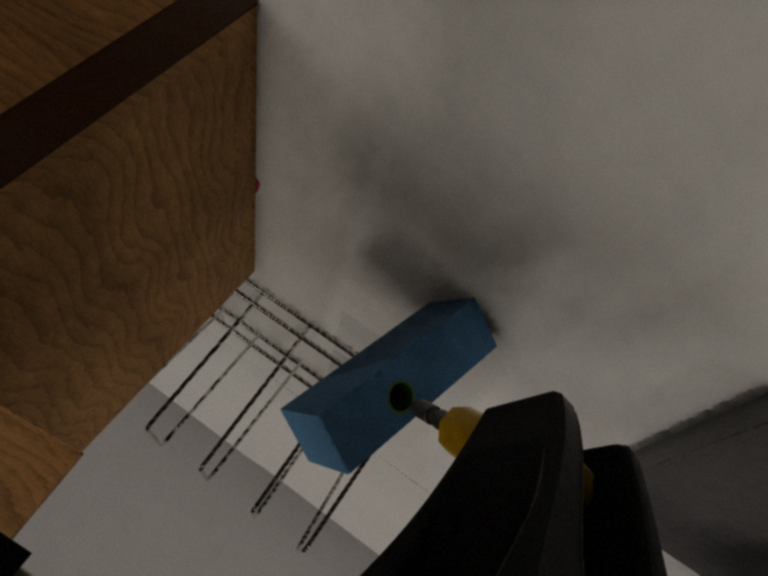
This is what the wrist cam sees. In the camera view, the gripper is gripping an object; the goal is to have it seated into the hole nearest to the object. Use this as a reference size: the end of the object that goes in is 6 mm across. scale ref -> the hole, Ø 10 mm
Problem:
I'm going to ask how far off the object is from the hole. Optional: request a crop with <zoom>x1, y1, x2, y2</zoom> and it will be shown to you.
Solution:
<zoom>340, 290, 540, 490</zoom>
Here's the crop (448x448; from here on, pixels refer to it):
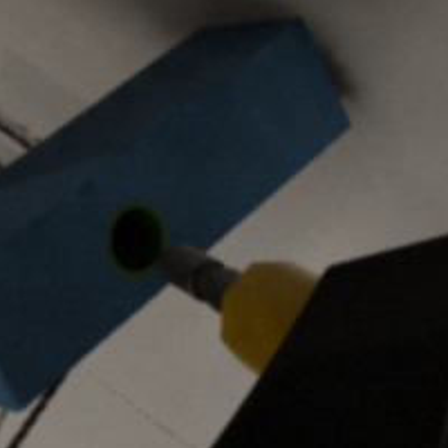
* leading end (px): [165, 256]
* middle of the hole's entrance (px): [137, 239]
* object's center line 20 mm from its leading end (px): [230, 293]
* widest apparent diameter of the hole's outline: 64 px
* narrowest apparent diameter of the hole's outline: 50 px
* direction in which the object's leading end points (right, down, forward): [-0.38, -0.05, 0.93]
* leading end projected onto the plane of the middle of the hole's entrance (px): [103, 249]
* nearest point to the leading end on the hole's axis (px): [200, 246]
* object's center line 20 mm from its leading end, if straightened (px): [257, 267]
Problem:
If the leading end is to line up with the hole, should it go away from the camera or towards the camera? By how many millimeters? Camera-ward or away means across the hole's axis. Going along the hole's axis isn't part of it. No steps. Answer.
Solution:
away, 6.2 mm
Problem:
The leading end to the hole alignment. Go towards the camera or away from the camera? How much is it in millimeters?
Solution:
away, 6.2 mm
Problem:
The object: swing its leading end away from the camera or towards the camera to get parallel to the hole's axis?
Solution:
towards
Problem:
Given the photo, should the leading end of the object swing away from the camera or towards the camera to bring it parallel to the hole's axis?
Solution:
towards
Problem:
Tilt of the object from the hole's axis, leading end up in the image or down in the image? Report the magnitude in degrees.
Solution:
up, 11 degrees
